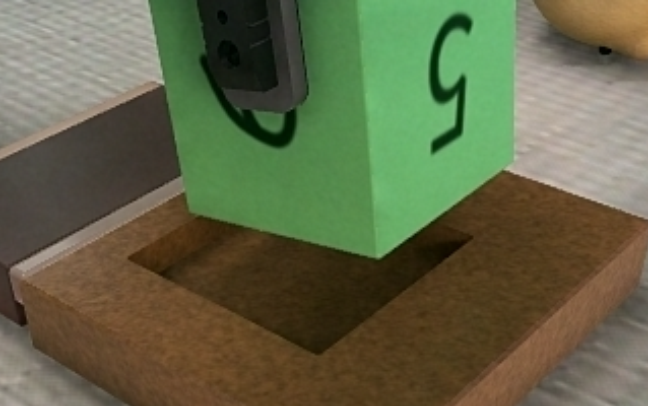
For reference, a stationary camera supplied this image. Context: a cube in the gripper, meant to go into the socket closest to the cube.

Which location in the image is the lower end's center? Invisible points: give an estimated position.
(351, 188)

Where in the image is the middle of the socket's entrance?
(301, 247)

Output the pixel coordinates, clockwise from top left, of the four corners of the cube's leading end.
(187, 214), (330, 132), (515, 162), (379, 261)

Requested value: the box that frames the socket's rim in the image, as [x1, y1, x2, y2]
[125, 164, 475, 356]

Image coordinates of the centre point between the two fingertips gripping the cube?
(355, 54)

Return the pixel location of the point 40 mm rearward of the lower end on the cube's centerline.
(338, 42)

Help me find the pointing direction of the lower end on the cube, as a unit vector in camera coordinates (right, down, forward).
[0.12, 0.81, 0.57]

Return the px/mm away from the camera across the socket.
1.9

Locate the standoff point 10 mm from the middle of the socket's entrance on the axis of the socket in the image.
(301, 216)

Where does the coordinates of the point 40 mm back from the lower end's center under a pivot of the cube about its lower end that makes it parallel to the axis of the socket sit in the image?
(355, 47)

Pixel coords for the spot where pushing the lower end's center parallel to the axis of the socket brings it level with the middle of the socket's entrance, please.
(350, 226)

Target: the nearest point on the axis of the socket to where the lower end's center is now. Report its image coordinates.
(301, 209)

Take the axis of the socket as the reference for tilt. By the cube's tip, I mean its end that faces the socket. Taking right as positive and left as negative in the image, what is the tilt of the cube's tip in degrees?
6°

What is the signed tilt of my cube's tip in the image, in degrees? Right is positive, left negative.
6°

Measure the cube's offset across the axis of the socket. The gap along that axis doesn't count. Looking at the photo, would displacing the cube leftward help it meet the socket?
Yes

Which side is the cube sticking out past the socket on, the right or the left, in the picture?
right

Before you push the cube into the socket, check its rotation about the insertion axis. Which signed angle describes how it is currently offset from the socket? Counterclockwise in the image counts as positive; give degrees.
+2°

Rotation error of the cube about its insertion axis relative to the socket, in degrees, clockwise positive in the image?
-2

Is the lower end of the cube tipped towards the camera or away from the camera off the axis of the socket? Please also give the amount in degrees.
Towards, 6°

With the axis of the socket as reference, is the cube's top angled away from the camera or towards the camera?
Away

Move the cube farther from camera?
No

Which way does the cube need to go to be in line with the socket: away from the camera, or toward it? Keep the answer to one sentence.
It needs to go toward the camera.
